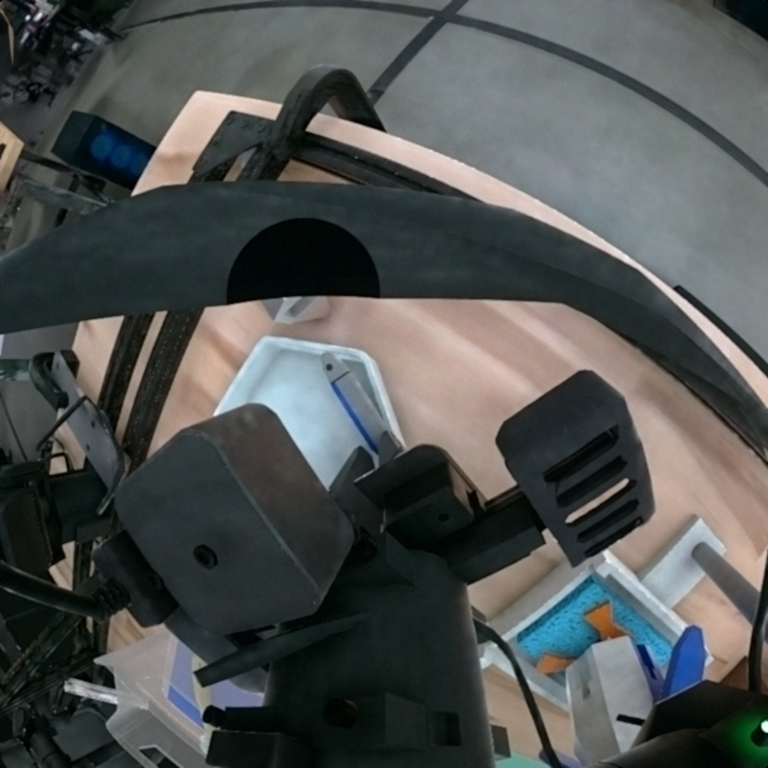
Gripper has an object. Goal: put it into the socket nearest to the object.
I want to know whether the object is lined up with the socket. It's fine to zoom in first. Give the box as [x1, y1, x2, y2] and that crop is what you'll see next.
[180, 190, 400, 410]
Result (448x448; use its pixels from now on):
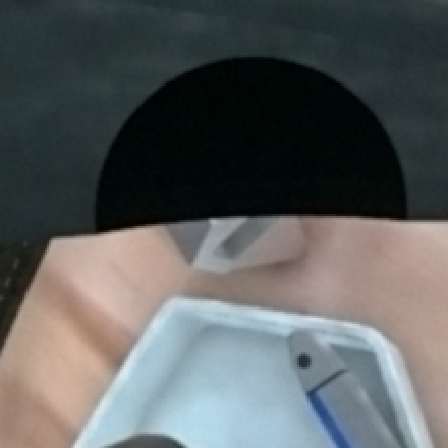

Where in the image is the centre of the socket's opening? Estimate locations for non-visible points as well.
(246, 234)

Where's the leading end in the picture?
(295, 332)

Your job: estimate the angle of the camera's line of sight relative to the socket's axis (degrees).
64.2°

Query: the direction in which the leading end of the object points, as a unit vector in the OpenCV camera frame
[-0.54, -0.84, 0.04]

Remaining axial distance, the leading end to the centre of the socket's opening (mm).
28.1 mm

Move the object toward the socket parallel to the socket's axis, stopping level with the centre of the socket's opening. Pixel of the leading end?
(238, 249)

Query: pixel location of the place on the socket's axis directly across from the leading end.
(304, 318)

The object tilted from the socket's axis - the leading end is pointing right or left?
right

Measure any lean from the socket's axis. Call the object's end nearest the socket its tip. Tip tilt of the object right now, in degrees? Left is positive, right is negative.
-2.8°

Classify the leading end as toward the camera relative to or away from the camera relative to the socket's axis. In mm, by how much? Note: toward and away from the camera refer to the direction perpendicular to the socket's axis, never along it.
away, 4.9 mm

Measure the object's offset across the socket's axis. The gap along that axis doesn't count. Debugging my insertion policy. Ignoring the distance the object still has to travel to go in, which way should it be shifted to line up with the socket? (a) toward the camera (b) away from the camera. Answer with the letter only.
a

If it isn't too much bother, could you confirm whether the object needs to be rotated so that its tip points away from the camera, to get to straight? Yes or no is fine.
Yes

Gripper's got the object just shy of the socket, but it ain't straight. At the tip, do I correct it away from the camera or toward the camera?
Away
